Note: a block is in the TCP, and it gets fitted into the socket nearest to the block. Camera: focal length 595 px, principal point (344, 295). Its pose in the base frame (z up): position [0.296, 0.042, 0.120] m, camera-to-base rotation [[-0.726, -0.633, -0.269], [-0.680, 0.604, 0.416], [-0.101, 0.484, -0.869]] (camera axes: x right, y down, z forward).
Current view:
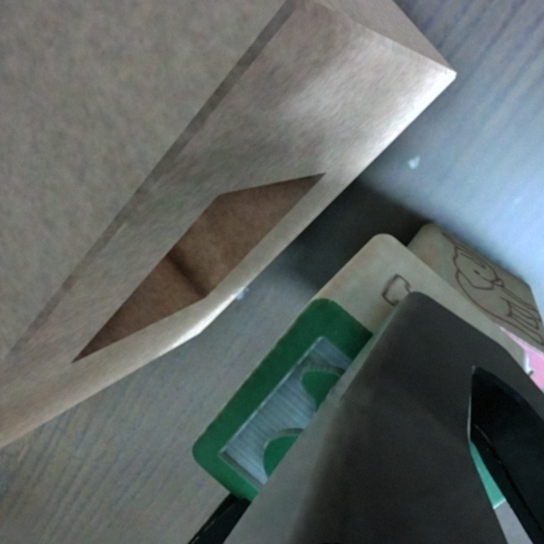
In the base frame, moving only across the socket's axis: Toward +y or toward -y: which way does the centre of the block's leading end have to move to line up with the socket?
+y

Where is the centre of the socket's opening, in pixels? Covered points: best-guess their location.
(210, 259)

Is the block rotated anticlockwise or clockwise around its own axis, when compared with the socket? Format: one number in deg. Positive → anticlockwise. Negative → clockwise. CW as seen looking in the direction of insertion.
1

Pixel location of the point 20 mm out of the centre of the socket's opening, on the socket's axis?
(307, 372)

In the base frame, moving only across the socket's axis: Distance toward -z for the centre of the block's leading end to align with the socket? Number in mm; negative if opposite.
-2.4

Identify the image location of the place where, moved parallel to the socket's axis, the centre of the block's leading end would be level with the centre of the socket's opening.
(223, 252)

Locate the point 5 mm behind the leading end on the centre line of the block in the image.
(318, 354)

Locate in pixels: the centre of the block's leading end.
(290, 330)

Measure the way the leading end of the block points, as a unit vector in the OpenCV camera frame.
[-0.76, -0.65, 0.00]

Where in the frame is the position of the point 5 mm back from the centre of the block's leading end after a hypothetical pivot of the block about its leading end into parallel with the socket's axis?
(314, 358)

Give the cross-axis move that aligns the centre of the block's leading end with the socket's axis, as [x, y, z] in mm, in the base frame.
[0.8, 0.7, 2.4]

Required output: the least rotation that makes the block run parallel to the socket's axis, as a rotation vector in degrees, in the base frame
[-2, 4, -7]

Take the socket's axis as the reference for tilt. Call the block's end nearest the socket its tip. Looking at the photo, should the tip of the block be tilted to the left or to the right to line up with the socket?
To the right.

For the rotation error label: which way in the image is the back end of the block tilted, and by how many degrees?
Right, 8°

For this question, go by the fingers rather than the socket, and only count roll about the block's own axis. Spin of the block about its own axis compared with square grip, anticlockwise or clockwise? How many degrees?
1° anticlockwise

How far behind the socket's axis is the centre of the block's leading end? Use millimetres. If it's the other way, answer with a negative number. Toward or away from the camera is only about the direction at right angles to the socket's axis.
1.8

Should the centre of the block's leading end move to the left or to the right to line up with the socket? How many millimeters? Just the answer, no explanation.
1.9 mm left

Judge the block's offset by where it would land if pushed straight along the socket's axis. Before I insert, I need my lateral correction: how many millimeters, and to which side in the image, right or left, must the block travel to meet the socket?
1.9 mm, left
